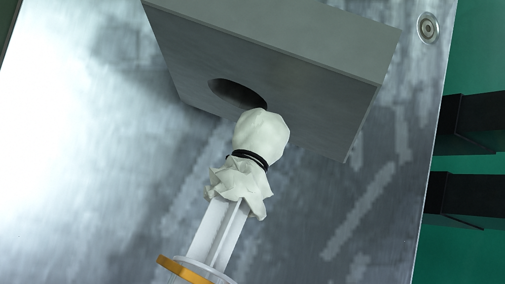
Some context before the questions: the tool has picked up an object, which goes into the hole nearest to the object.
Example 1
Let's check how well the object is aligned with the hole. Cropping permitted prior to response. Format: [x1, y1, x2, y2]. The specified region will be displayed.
[170, 14, 440, 284]
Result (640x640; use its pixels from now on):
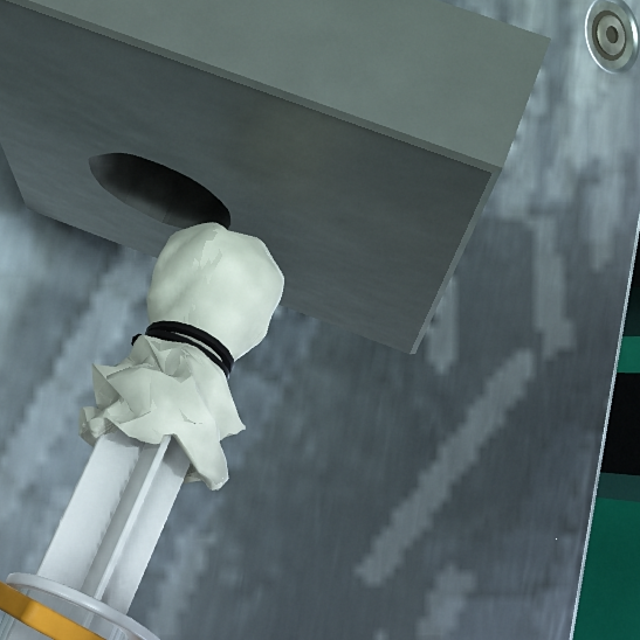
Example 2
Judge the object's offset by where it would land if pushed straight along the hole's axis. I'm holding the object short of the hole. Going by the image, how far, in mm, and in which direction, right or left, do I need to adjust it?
14.0 mm, left
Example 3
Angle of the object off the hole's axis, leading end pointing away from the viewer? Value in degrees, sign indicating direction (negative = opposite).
+7
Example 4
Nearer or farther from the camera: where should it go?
farther
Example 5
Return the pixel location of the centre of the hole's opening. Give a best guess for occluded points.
[161, 195]
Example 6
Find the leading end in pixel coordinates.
[238, 243]
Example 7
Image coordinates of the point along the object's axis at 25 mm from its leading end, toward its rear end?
[175, 385]
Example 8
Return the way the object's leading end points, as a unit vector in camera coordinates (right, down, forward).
[0.37, -0.84, 0.40]
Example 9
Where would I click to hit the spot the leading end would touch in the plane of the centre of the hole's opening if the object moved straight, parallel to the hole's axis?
[251, 212]
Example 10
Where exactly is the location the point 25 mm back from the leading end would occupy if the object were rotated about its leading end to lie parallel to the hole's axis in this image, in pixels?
[174, 391]
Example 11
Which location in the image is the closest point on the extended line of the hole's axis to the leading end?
[147, 224]
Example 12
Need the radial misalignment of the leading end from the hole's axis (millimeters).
16.9
